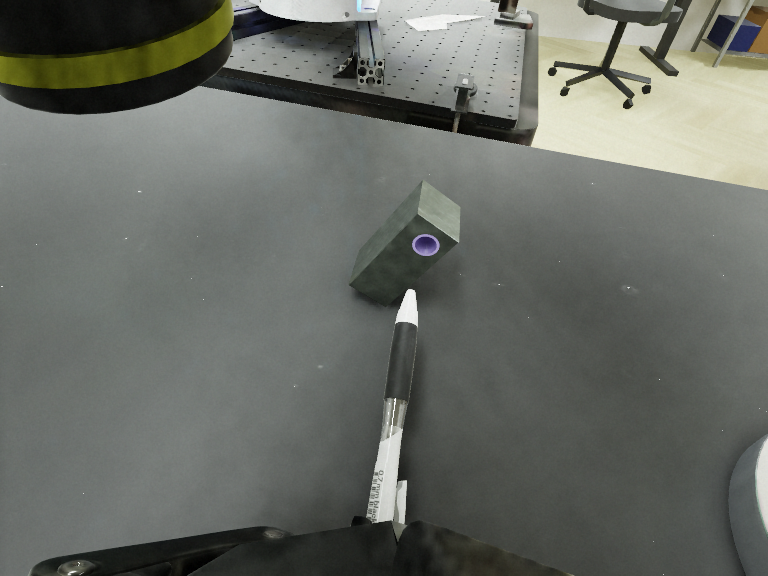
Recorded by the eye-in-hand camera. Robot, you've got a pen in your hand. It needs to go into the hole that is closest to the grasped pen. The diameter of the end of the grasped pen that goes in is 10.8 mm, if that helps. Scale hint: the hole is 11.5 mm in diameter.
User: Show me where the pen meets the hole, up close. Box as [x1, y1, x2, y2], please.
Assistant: [310, 190, 490, 370]
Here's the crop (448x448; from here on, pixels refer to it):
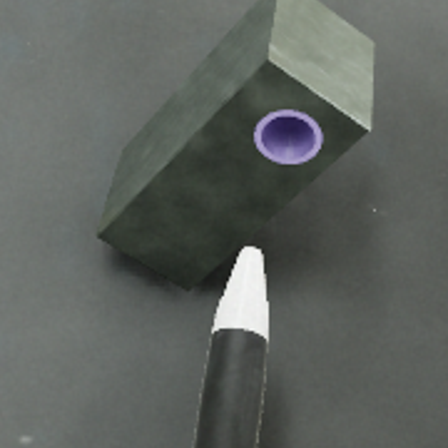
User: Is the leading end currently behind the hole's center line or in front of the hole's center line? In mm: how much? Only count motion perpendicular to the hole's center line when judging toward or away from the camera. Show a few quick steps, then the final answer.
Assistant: Leading end at [251, 251], hole at [288, 137]
Gap along the axis ≈ 33.3 mm
Pushed straight in, it lands at [267, 145]
Its miss has a component of 10.0 px away from the viewer
Scale that way ≈ 3.72 px/mm
Offset = 10.0 / 3.72 = 2.7 mm
=> Behind, 2.7 mm
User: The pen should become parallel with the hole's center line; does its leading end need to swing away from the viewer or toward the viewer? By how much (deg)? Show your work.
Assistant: Leading end at [251, 251]
30 mm back along its center line: [231, 397]
If it were straight, that would be at [233, 371]
The difference has a component of 32.3 px away from the viewer
At about 3.62 px/mm, that's 32.3 / 3.62 = 8.9 mm
Its rear end leans asin(8.9 / 30) = 17° that way, so its leading end points toward the viewer
=> Away, 17°
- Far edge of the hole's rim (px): [285, 158]
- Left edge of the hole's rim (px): [261, 134]
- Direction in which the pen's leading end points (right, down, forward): [0.15, -0.87, 0.48]
